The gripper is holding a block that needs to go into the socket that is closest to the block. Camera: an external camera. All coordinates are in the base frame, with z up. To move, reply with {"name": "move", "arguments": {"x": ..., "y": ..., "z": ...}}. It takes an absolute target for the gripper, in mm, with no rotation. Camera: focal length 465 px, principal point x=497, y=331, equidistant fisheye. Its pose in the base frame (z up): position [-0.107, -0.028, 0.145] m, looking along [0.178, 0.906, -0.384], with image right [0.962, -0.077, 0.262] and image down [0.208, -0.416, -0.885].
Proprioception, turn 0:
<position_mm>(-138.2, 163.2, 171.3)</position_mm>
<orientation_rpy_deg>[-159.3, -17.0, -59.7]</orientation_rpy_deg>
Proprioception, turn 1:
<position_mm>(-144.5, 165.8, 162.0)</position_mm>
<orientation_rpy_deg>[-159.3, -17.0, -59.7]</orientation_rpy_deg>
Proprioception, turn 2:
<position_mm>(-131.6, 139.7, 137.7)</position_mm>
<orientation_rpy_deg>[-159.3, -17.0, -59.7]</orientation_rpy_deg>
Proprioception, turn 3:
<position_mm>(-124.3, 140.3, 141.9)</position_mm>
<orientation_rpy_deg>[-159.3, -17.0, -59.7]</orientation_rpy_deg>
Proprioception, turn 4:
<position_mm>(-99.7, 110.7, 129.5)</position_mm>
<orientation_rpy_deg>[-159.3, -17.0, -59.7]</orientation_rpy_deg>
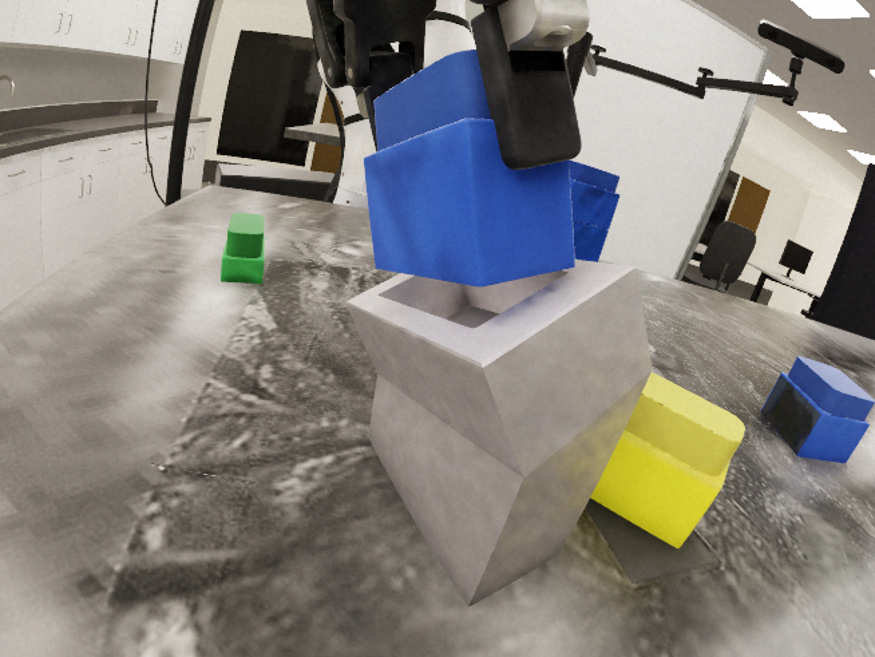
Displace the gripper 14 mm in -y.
{"name": "move", "arguments": {"x": -99.7, "y": 96.7, "z": 129.5}}
